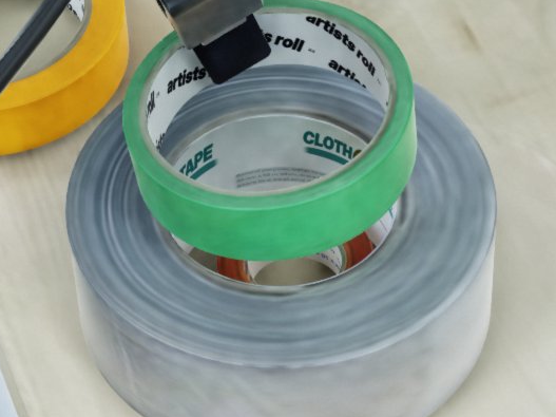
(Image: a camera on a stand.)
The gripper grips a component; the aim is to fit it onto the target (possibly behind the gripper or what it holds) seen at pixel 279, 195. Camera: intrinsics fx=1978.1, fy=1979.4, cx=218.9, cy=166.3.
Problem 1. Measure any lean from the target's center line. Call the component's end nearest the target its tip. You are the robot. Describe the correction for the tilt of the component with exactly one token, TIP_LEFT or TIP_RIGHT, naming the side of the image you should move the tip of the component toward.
TIP_LEFT

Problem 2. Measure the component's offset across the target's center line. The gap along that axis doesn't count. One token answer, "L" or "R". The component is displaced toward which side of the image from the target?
L

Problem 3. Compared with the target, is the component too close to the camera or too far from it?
Too far

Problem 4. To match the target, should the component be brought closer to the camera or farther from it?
Closer

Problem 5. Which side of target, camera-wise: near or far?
Far.
